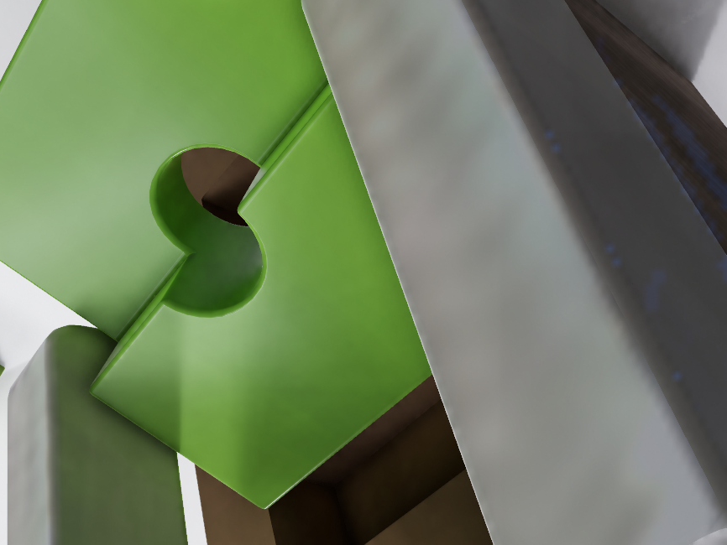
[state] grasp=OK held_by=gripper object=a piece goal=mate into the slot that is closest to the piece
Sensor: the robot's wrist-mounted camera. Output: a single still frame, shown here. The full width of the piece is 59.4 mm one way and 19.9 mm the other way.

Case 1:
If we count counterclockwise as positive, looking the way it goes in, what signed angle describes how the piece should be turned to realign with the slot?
6°
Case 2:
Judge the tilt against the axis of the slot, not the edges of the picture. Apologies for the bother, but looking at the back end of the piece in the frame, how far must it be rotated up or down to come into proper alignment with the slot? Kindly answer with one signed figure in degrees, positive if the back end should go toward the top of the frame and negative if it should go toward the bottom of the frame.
-17°
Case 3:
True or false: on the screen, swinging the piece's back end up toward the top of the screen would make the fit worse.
True
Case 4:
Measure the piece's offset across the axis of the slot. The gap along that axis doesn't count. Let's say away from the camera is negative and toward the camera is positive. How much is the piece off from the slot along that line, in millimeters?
+6.5 mm
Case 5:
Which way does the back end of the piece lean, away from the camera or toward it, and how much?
Away from the camera, 24 degrees.
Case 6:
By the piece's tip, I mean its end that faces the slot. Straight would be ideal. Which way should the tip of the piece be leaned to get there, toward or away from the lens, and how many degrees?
Away from the lens, 24°
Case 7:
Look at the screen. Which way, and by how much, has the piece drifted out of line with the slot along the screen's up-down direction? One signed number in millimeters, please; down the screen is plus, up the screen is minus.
-9.3 mm
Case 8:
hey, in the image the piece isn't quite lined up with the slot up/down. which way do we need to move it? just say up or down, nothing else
down
